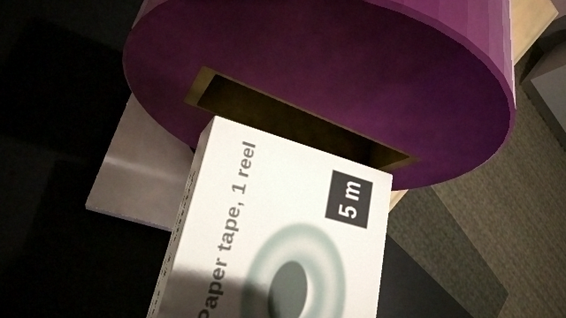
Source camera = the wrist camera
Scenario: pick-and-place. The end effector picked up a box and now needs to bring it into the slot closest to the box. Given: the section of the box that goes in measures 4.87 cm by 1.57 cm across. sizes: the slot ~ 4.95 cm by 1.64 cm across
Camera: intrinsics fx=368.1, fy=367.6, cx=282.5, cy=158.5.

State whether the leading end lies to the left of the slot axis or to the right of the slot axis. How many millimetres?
left, 0.6 mm

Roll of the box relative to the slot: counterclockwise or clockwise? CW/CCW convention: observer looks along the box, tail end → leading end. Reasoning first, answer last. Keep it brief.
Across its leading end, its midline runs from (207, 122) to (375, 179)
Matched to the slot, that would run from (208, 121) to (373, 179)
So it's rolled about 2° counterclockwise
Answer: counterclockwise

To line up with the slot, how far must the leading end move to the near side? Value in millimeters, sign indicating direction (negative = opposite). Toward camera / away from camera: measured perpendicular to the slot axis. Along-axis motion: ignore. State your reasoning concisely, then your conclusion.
Leading end at (298, 152), slot at (305, 131)
Gap along the axis ≈ 1.5 mm
Pushed straight in, it lands at (299, 147)
Its miss has a component of 17.1 px to the far side
Scale that way ≈ 1.72 px/mm
Offset = 17.1 / 1.72 = 9.9 mm
Answer: +9.9

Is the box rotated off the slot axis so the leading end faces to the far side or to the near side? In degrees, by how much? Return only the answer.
near side, 4 degrees

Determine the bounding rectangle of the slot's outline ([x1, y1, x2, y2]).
[196, 72, 410, 172]

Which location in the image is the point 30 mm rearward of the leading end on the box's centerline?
(274, 271)

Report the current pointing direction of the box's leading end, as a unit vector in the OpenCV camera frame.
[0.20, -0.93, 0.30]

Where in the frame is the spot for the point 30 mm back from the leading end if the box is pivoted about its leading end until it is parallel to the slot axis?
(274, 271)
